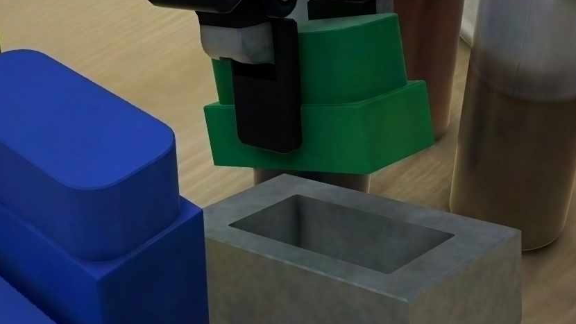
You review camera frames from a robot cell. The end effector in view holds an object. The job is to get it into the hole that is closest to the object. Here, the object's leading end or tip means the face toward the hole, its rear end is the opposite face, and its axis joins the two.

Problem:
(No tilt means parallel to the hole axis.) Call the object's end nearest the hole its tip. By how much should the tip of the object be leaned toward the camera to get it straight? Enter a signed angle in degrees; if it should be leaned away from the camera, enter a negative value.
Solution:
-6°
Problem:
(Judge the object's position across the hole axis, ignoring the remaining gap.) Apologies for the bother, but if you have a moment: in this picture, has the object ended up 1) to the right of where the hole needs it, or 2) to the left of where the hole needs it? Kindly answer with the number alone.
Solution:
2
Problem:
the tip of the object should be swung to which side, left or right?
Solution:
left
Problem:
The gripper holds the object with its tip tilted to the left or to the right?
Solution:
The tip is tilted to the right.
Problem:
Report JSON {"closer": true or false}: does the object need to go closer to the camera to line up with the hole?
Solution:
{"closer": false}
